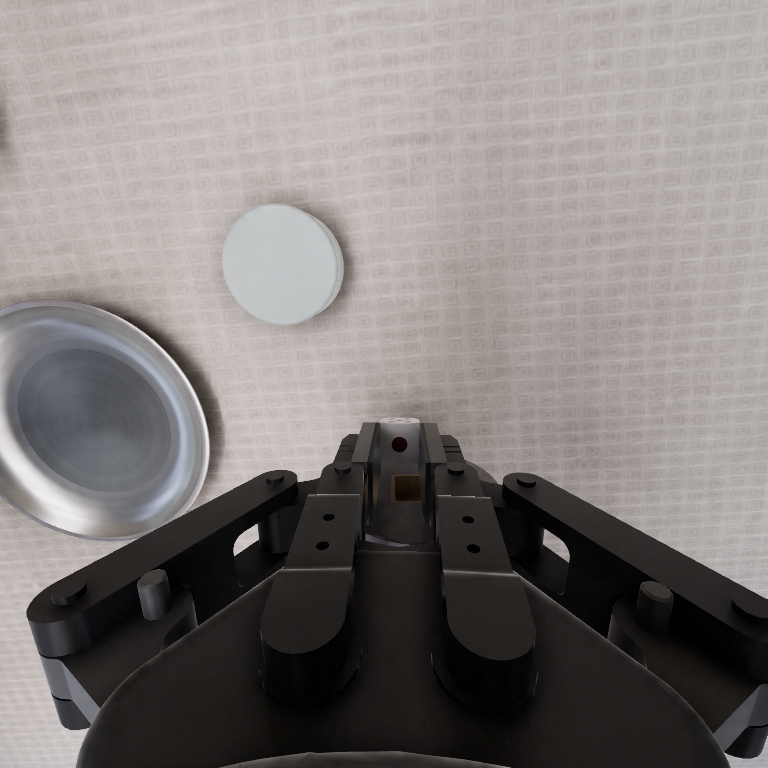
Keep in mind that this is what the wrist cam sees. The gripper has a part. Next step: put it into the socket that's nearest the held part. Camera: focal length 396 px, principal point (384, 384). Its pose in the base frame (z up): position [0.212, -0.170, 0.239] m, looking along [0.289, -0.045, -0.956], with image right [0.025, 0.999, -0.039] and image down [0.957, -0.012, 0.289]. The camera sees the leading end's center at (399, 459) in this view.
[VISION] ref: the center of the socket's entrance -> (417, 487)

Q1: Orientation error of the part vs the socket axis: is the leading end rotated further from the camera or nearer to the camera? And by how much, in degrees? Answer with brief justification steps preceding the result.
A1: If it were straight, the part would be seen about 62° from end-on
It's seen about 74° from end-on
Its rear end leans 74 - 62 = 12° further from the camera, so its leading end points nearer to the camera
=> Nearer, 12°

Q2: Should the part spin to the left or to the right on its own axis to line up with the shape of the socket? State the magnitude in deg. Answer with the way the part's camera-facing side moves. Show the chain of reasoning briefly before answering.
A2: Across its leading end, its midline runs from (379, 459) to (419, 459)
Matched to the socket, that would run from (380, 459) to (419, 459)
So it's rolled about 0°
=> 0°

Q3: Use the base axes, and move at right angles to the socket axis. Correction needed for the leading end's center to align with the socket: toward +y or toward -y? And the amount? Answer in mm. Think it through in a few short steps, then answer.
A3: Move to the right ≈ 7.2 mm, along [0.00, 1.00, 0.02]
Move further from the camera ≈ -8.1 mm, along [0.00, 0.02, -1.00]
y: 7.2 × 1.0 + -8.1 × 0.02 = 7.0 mm
=> +y, 7.0 mm

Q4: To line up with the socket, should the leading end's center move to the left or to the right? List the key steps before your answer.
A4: Leading end at (399, 459), socket at (417, 487)
Gap along the axis ≈ 8.1 mm
Pushed straight in, it lands at (400, 477)
Its miss has a component of 17.6 px to the left
Scale that way ≈ 2.45 px/mm
Offset = 17.6 / 2.45 = 7.2 mm
=> Right

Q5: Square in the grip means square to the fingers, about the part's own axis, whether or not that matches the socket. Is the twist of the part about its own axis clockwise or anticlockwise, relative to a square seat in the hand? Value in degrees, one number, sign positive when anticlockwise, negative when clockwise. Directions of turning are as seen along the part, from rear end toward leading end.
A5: 0

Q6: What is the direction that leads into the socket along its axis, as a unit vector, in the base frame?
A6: [1.00, 0.00, 0.00]

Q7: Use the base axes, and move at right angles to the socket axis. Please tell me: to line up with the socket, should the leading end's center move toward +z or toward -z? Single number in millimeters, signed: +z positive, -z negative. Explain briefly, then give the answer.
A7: Move to the right ≈ 7.2 mm, along [0.00, 1.00, 0.02]
Move further from the camera ≈ -8.1 mm, along [0.00, 0.02, -1.00]
z: 7.2 × 0.02 + -8.1 × -1.0 = 8.2 mm
=> 8.2

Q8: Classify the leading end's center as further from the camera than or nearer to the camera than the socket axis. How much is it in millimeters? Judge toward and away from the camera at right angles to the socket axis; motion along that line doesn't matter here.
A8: Further, 8.1 mm

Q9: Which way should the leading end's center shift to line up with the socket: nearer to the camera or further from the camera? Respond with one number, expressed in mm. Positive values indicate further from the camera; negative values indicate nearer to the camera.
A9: -8.1
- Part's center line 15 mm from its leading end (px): (399, 423)
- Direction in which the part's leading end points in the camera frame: [0.01, 1.00, 0.08]
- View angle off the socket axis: 59°
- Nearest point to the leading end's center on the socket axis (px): (417, 469)
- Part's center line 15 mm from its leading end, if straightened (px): (399, 426)
